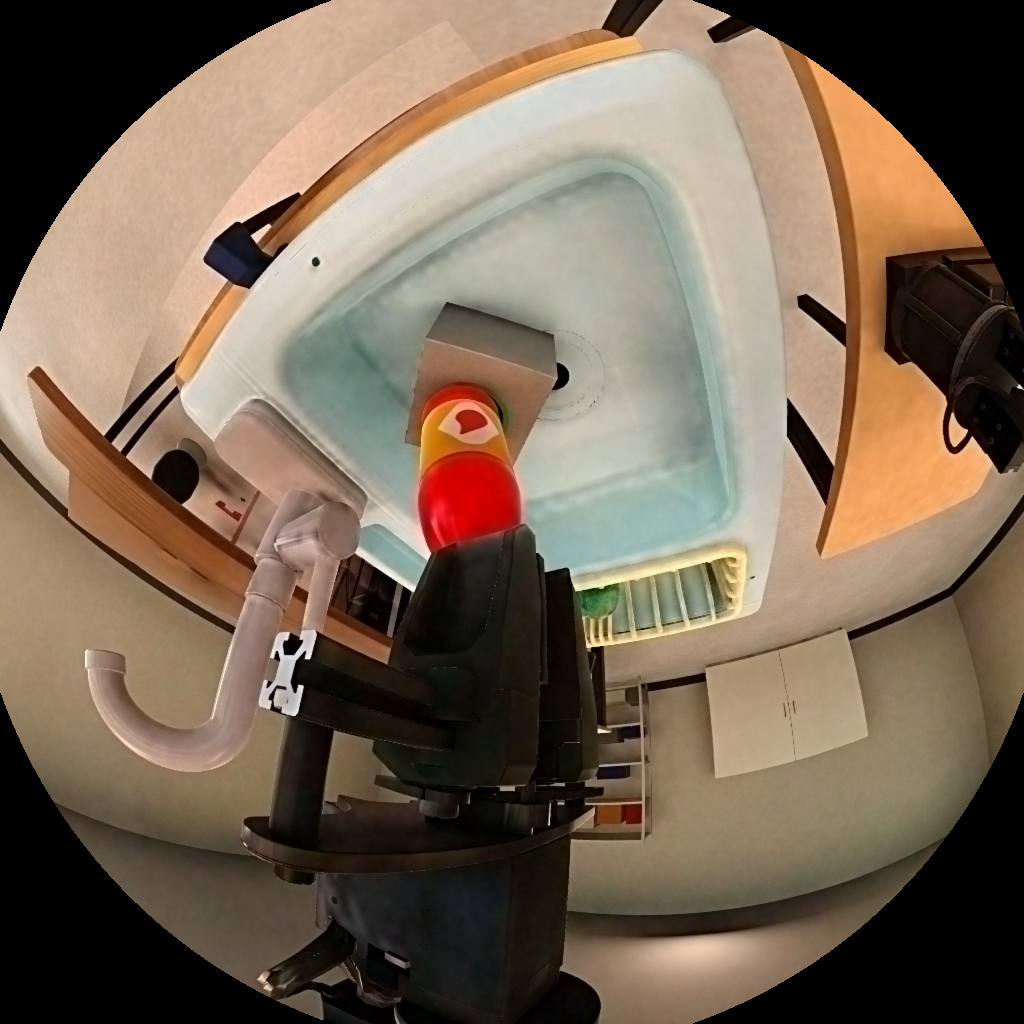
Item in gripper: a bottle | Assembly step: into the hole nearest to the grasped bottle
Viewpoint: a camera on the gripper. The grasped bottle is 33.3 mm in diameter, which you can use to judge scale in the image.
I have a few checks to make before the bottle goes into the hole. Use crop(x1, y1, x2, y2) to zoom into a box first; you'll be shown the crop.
crop(320, 280, 650, 610)
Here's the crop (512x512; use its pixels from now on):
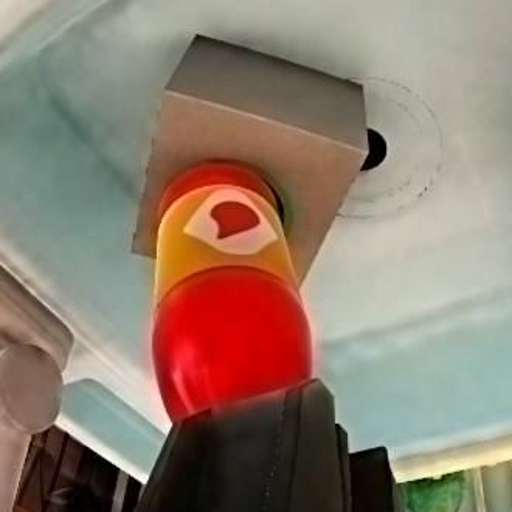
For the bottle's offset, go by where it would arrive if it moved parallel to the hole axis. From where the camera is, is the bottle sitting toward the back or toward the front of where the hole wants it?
front
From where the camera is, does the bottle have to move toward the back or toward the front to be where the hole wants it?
back
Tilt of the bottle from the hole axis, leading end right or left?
Left
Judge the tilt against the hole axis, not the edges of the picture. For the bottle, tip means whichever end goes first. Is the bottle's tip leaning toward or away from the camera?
It's leaning away from the camera.
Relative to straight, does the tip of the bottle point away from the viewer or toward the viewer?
away
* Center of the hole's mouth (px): (225, 214)
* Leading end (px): (217, 215)
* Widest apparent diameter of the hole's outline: 117 px
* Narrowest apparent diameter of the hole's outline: 91 px
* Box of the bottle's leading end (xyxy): [158, 161, 276, 263]
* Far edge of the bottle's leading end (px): (208, 263)
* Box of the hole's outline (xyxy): [168, 165, 284, 258]
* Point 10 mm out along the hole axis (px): (220, 236)
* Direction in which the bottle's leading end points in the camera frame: [-0.16, -0.69, 0.70]
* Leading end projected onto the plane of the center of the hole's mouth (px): (220, 205)
